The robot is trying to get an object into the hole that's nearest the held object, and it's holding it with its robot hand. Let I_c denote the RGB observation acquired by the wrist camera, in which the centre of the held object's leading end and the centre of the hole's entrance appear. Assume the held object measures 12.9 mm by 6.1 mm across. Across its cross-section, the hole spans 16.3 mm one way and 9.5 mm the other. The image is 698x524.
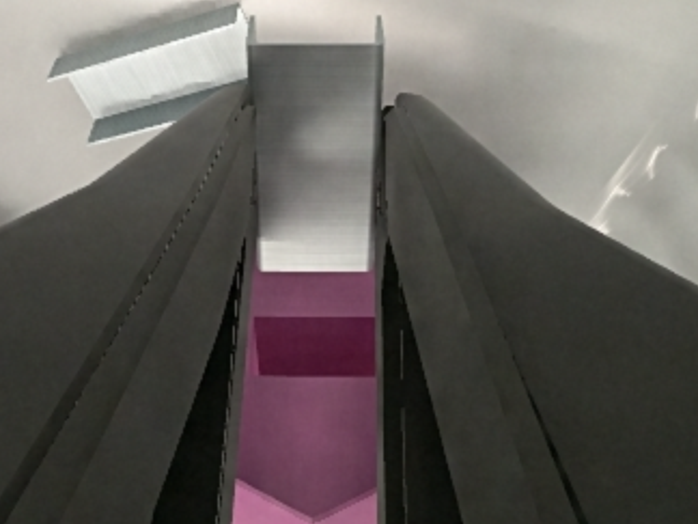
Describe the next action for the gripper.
Swing the object's back end 4.8 degrees closer to the camera, pivoting on its leading end. Move the object 2.2 mm closer to the camera. Then slide it straight in.
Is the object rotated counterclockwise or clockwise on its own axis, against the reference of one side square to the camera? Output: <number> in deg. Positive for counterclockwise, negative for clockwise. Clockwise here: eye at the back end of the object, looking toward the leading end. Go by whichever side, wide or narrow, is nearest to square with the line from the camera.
-0.5
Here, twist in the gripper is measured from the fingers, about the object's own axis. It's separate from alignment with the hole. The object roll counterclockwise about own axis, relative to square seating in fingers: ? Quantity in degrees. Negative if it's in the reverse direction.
+0.5
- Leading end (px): [315, 253]
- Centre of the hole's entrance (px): [316, 346]
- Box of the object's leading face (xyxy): [256, 235, 373, 271]
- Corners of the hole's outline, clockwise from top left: [253, 316], [380, 316], [383, 376], [248, 375]
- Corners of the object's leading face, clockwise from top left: [260, 235], [371, 235], [373, 271], [256, 271]
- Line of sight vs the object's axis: 46.9 degrees
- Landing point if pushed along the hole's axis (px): [316, 332]
